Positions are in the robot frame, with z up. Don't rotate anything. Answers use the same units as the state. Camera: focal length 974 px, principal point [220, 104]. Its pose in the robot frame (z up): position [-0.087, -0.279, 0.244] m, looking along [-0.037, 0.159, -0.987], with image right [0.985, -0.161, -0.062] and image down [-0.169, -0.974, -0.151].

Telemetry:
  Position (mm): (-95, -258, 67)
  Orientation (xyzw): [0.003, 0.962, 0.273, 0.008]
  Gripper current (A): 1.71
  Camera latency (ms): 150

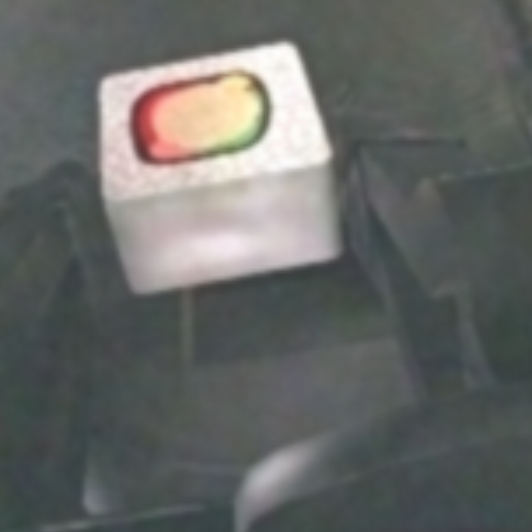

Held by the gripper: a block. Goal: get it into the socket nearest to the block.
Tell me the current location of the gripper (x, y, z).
(-95, -258, 67)
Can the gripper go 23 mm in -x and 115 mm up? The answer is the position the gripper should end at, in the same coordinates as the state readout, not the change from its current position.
(-118, -258, 182)
